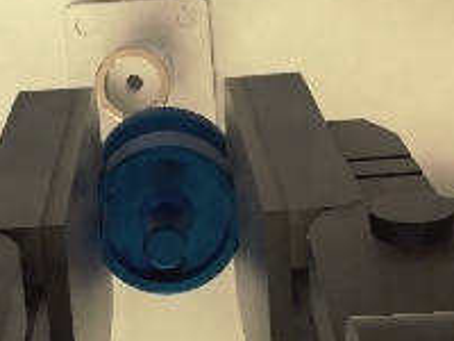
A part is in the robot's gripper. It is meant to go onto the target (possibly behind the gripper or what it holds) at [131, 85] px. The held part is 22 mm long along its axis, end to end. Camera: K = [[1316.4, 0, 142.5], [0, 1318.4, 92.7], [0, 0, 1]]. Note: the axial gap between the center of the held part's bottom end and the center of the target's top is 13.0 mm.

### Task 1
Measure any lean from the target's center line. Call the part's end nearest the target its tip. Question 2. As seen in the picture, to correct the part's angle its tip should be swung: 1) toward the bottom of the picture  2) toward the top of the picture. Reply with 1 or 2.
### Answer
1
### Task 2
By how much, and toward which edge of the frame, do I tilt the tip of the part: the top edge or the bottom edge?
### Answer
7° toward the bottom edge
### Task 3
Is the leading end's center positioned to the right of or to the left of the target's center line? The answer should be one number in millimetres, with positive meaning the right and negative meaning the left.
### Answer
4.6
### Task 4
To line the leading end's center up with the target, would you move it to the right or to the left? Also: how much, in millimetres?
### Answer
left, 4.6 mm
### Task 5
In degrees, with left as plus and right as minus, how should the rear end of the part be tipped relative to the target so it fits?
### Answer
+4°
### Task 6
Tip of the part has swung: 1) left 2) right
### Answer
1
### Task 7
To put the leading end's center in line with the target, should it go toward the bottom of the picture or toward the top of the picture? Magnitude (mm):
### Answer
up, 7.5 mm
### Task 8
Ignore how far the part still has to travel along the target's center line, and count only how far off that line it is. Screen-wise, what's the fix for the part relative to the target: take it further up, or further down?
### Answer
Take it further up on the screen.
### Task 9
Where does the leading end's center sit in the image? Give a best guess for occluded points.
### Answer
(167, 174)
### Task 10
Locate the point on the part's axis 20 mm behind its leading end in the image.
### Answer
(167, 239)
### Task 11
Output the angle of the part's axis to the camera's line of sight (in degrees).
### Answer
16 degrees
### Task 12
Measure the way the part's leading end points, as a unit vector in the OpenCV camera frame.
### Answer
[0.02, -0.21, 0.98]
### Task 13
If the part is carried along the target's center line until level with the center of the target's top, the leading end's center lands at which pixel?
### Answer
(174, 155)
